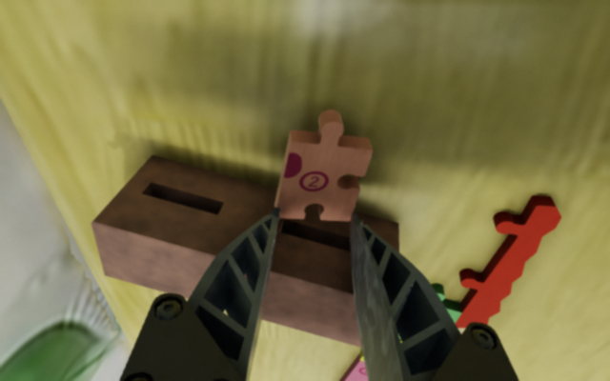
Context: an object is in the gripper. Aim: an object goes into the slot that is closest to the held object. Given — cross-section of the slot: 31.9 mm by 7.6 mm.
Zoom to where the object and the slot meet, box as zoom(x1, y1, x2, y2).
zoom(160, 70, 410, 320)
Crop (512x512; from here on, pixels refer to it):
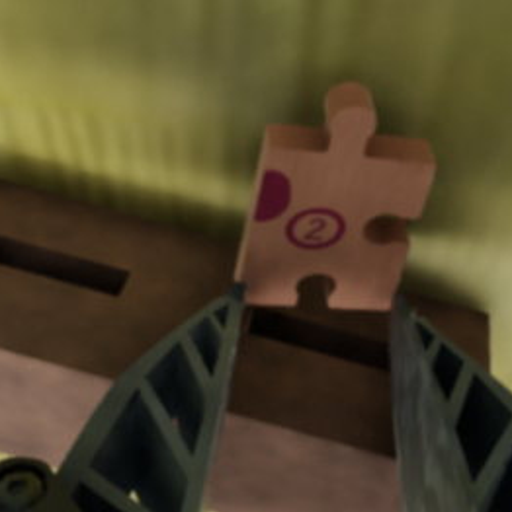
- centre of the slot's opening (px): (325, 340)
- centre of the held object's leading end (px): (311, 294)
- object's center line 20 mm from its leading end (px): (335, 224)
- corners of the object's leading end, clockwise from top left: (233, 278), (383, 286), (389, 311), (234, 303)
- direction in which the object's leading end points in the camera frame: [-0.19, 0.67, 0.72]
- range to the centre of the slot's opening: 15.2 cm
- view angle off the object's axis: 41°
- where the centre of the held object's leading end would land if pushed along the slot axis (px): (302, 324)
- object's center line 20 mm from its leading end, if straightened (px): (335, 217)

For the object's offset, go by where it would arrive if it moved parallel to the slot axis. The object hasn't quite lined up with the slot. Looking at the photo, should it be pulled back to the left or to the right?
It should be pulled back to the right.

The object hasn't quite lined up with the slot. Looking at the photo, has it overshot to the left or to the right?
It has overshot to the left.

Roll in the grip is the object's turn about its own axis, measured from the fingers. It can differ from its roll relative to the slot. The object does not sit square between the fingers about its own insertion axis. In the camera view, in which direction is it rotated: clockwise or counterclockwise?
Counterclockwise

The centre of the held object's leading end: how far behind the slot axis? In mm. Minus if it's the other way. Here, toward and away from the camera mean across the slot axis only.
2.2

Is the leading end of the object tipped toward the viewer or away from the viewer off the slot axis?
away

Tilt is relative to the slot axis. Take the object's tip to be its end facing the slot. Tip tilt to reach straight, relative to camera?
6° toward the camera.

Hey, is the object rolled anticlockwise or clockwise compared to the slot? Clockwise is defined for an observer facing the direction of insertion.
anticlockwise
